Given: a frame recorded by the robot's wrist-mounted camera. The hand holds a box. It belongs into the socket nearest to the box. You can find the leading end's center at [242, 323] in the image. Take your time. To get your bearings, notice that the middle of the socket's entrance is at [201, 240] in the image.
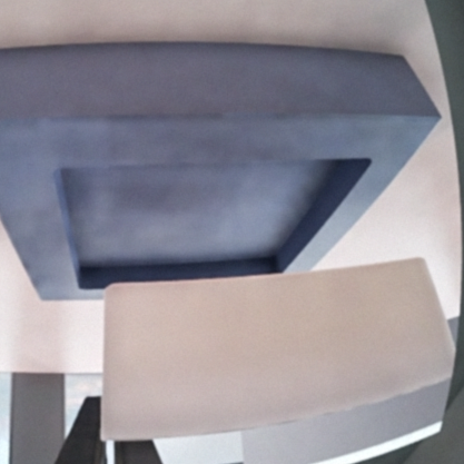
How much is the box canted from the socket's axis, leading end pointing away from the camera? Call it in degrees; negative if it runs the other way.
1

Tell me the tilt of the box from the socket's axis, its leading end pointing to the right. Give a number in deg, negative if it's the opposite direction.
0

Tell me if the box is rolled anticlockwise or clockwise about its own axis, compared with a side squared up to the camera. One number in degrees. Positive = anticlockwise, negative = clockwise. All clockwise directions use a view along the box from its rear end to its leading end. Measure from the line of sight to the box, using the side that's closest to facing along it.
-18

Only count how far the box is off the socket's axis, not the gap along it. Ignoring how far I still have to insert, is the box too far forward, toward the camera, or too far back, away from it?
It's too far back.

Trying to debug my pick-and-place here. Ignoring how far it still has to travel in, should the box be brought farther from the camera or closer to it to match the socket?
Closer
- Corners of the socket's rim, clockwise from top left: [51, 167], [375, 157], [278, 277], [78, 290]
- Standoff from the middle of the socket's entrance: 29 mm
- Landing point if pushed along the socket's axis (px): [229, 240]
